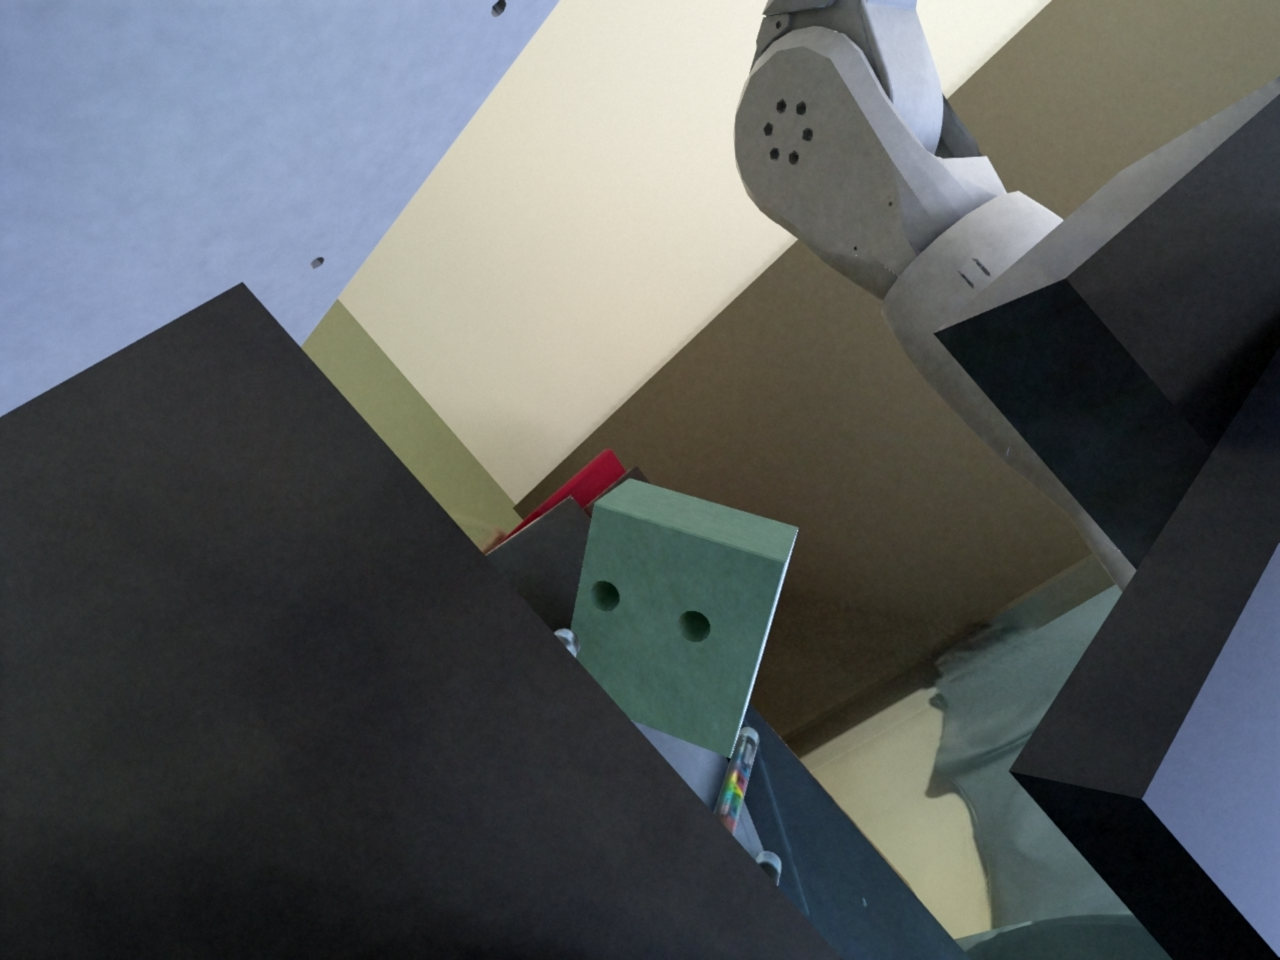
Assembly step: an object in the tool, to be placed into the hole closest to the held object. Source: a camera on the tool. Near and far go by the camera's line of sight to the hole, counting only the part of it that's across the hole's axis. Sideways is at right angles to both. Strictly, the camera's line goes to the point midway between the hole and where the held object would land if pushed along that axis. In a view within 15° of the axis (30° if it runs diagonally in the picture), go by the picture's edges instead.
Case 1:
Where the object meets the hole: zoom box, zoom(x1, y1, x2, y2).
zoom(510, 530, 650, 670)
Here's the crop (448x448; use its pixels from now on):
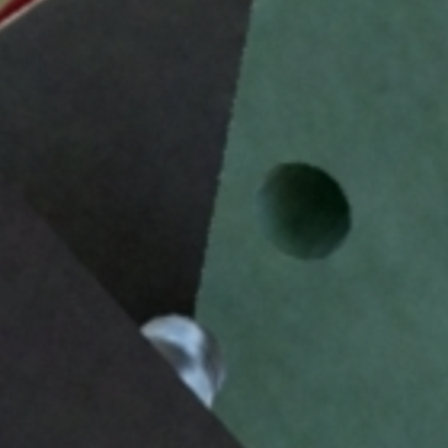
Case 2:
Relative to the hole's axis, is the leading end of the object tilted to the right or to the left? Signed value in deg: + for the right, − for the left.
-5
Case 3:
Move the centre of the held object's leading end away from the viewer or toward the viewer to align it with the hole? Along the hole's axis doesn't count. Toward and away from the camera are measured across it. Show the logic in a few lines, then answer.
Leading end at (177, 362), hole at (301, 211)
Gap along the axis ≈ 29.4 mm
Pushed straight in, it lands at (275, 255)
Its miss has a component of 50.6 px away from the viewer
Scale that way ≈ 7.02 px/mm
Offset = 50.6 / 7.02 = 7.2 mm
=> Toward
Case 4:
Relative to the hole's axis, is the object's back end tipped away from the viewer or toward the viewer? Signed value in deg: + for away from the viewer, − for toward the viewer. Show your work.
Leading end at (177, 362)
10 mm back along its center line: (159, 393)
If it were straight, that would be at (138, 403)
The difference has a component of 19.7 px toward the viewer
At about 7.74 px/mm, that's 19.7 / 7.74 = 2.5 mm
Its back end leans asin(2.5 / 10) = 14° that way, so its leading end points away from the viewer
=> -14
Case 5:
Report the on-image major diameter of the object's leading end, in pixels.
101 px
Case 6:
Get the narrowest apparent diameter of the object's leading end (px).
94 px
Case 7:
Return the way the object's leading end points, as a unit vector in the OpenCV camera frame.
[0.08, -0.10, 0.99]
